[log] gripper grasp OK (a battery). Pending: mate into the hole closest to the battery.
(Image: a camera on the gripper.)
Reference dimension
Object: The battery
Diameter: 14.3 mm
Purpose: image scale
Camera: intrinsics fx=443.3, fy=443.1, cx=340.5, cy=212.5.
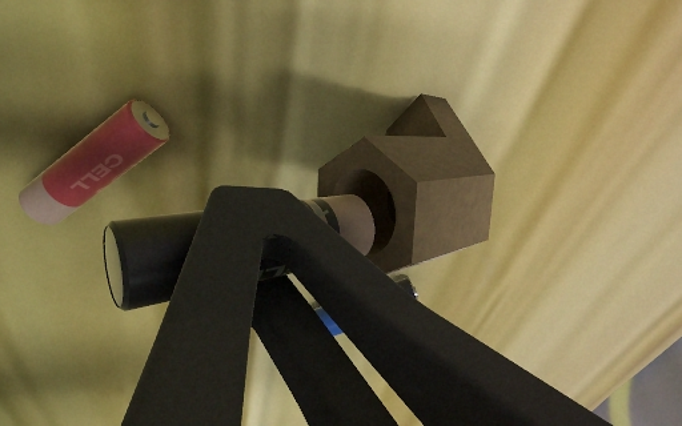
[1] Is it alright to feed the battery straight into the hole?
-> Not yet. Tilt the battery's back end 7 deg toward the camera, pivoting on its leading end. Shift the battery 2.8 mm up in the image. Then guide it straight in.
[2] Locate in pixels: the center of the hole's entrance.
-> [360, 212]
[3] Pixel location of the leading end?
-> [358, 225]
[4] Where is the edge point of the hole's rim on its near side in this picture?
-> [395, 206]
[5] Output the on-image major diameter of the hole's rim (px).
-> 87
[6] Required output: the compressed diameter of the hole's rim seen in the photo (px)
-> 64
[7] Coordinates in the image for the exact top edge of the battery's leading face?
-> [353, 195]
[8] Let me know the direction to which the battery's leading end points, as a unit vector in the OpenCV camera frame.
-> [0.79, -0.11, 0.61]
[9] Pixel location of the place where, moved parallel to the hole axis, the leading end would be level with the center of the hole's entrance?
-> [362, 224]
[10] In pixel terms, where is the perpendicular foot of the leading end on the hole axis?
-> [357, 213]
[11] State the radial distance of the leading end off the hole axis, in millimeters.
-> 2.8
